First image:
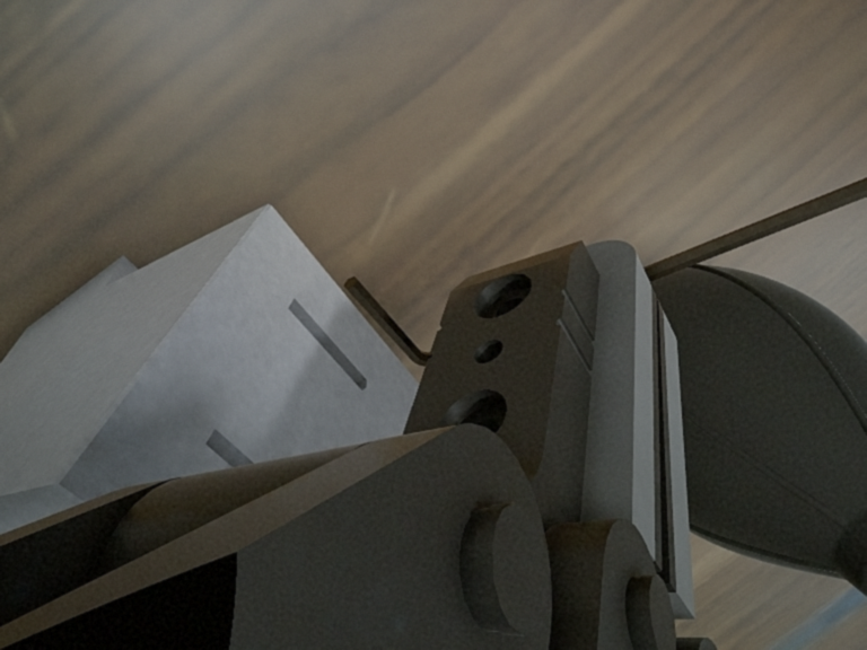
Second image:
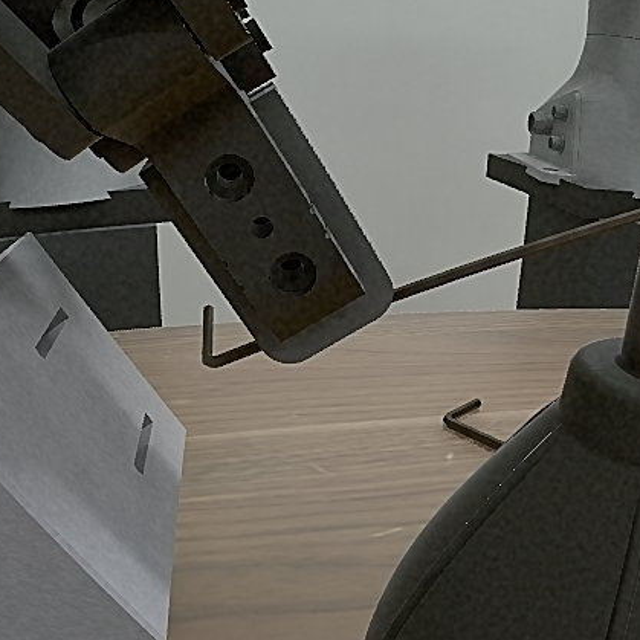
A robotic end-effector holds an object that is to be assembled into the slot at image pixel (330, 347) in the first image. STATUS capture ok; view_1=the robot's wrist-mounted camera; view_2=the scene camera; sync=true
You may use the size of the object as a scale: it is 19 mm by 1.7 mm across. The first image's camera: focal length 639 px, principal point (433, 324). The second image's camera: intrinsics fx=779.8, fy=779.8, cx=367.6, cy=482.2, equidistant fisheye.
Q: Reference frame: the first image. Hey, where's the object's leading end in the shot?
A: (382, 330)
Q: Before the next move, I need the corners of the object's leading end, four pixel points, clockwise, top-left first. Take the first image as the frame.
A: (339, 282), (419, 362), (419, 372), (338, 292)
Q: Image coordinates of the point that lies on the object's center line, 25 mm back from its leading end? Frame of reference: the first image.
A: (560, 253)
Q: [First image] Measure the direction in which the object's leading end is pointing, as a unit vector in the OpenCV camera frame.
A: [-0.86, 0.36, 0.37]
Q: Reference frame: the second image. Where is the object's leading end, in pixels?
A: (200, 339)
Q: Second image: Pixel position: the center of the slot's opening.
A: (143, 442)
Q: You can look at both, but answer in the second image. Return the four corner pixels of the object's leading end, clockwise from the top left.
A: (197, 308), (201, 316), (203, 373), (199, 365)
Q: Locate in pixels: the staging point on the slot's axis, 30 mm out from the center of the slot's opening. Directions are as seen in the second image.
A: (288, 350)
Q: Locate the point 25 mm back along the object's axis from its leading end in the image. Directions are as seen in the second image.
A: (338, 286)
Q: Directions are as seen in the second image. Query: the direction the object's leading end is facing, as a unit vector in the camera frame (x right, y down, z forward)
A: [-0.94, 0.34, 0.06]
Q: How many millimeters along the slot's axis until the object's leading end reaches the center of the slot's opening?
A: 17.8 mm
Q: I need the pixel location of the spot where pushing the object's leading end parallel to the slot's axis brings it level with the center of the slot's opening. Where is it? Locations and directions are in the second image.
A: (119, 393)
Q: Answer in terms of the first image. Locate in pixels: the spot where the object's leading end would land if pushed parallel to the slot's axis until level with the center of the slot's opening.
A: (287, 360)
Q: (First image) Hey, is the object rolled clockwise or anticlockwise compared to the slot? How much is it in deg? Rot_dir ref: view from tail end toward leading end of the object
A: anticlockwise, 11°
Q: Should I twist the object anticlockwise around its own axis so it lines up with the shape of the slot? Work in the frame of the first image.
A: no
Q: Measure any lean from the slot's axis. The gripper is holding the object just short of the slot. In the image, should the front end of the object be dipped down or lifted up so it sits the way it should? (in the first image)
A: up
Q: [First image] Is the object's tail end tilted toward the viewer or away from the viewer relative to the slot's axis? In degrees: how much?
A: away, 10°
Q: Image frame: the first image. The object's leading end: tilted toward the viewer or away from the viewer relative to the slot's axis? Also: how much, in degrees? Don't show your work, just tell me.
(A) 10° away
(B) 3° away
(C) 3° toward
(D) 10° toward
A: D
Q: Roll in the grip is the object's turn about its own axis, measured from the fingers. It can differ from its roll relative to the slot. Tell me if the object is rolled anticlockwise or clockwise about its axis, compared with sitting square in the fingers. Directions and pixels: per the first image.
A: anticlockwise
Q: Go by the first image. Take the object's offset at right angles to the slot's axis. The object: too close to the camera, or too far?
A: Too close
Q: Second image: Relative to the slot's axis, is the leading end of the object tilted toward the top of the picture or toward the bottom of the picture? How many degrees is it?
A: up, 11°
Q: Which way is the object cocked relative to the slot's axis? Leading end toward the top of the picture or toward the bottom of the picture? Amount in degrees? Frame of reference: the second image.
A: up, 11°
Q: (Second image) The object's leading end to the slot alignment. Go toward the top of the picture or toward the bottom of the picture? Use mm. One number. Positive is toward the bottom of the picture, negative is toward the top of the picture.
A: 9.5
